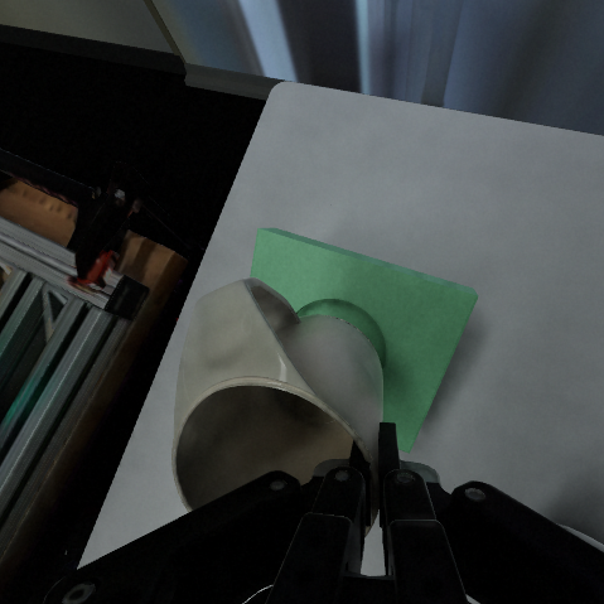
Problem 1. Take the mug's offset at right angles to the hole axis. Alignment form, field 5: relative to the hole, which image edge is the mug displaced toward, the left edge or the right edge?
Right edge
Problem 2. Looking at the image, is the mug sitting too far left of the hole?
No
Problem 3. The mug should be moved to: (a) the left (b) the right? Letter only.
a
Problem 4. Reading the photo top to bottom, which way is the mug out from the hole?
Toward the top
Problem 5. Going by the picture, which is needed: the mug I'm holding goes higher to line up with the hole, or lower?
lower
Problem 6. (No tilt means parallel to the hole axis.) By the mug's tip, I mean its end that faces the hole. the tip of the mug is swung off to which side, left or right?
left
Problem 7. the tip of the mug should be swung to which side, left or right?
right
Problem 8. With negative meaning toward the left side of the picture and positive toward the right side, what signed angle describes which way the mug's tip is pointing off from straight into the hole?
-6°
